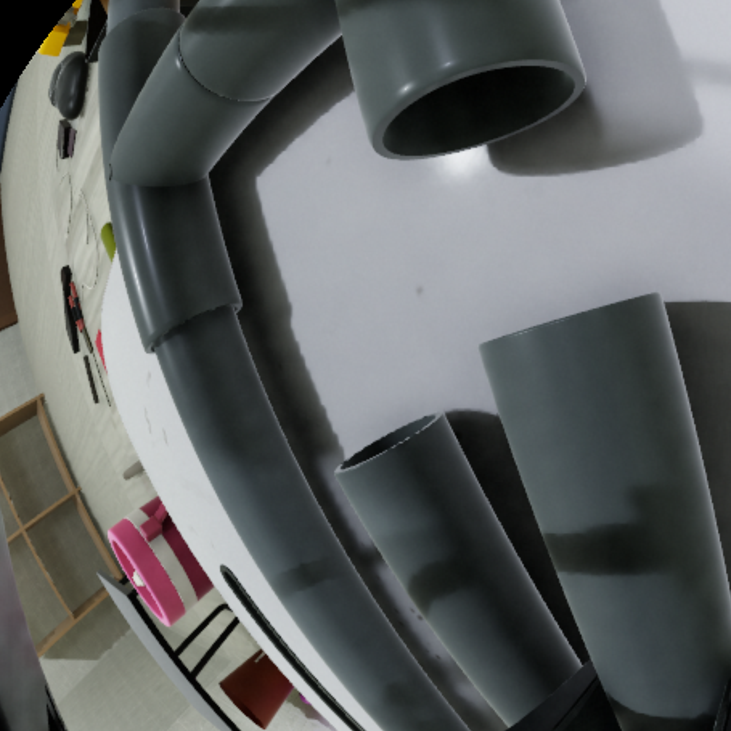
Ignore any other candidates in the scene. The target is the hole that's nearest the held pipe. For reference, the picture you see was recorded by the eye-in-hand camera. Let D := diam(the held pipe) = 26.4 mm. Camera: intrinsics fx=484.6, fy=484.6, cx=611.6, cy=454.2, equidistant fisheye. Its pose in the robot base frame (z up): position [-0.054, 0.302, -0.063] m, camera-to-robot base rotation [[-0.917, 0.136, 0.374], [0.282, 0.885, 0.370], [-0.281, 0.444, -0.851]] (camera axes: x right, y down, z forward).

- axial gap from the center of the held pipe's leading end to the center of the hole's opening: 33 mm
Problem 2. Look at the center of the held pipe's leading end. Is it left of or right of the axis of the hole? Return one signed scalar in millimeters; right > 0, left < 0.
3
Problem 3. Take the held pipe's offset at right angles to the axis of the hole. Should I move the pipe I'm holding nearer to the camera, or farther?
I should move it farther.
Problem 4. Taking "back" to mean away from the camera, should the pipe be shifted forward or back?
back
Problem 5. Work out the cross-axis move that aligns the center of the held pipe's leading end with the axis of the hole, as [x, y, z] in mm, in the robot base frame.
[4.1, 0.0, -1.2]
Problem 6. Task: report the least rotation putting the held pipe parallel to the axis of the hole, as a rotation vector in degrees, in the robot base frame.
[-5, 0, -1]
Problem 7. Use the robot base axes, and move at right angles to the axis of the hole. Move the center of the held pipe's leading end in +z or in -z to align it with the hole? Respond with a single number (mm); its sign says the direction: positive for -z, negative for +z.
1
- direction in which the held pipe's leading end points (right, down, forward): [-0.27, -0.92, -0.30]
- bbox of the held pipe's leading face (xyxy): [476, 291, 659, 345]
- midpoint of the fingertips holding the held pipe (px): [689, 654]
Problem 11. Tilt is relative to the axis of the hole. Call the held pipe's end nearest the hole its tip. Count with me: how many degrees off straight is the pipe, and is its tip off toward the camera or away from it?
4.7 degrees, away from the camera.
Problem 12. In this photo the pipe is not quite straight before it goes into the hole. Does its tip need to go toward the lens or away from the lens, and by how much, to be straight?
Toward the lens, 4.7°
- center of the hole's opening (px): [478, 113]
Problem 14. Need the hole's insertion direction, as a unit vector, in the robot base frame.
[0.00, -1.00, 0.00]
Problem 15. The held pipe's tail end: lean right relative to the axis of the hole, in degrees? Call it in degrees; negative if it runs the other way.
-1.5
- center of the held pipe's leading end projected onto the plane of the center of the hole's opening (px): [498, 99]
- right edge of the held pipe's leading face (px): [658, 291]
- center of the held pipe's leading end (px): [567, 316]
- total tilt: 4.9°
